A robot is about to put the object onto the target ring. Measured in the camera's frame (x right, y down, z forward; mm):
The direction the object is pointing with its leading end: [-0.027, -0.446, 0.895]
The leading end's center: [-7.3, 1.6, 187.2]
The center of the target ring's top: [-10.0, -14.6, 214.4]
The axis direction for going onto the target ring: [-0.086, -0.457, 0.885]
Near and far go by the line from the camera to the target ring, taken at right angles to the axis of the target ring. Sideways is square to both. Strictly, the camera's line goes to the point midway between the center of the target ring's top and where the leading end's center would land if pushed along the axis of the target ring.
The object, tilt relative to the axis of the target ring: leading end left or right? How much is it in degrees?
right, 3 degrees
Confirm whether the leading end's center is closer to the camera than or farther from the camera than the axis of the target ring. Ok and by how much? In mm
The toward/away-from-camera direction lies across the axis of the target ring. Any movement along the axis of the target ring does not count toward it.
farther, 1.9 mm
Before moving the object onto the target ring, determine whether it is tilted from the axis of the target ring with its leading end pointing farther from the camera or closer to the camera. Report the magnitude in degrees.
farther, 1 degree
